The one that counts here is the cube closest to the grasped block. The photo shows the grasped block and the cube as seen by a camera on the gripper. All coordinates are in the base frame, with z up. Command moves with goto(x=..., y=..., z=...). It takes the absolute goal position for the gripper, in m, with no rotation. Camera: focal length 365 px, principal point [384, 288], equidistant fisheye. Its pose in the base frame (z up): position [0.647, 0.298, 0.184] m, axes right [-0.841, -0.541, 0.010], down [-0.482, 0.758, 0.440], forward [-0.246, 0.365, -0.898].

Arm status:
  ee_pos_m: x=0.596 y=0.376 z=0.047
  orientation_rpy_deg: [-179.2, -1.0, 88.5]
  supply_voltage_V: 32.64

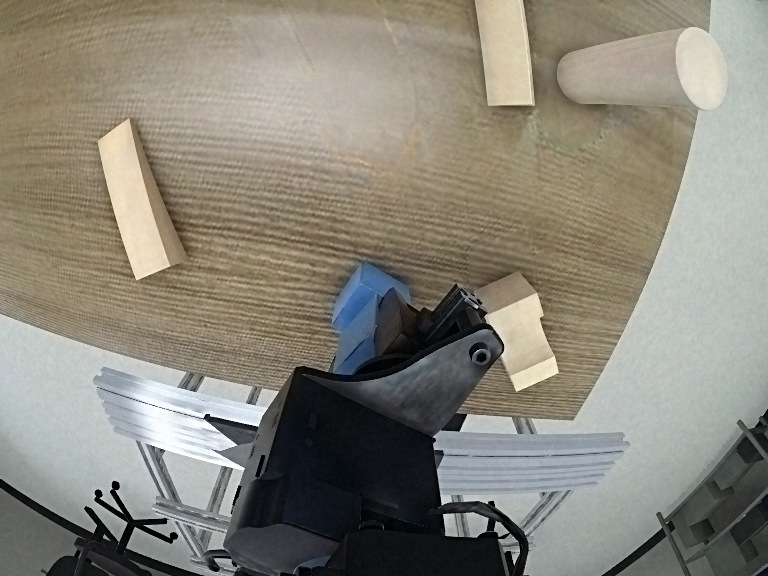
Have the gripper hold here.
goto(x=0.596, y=0.376, z=0.047)
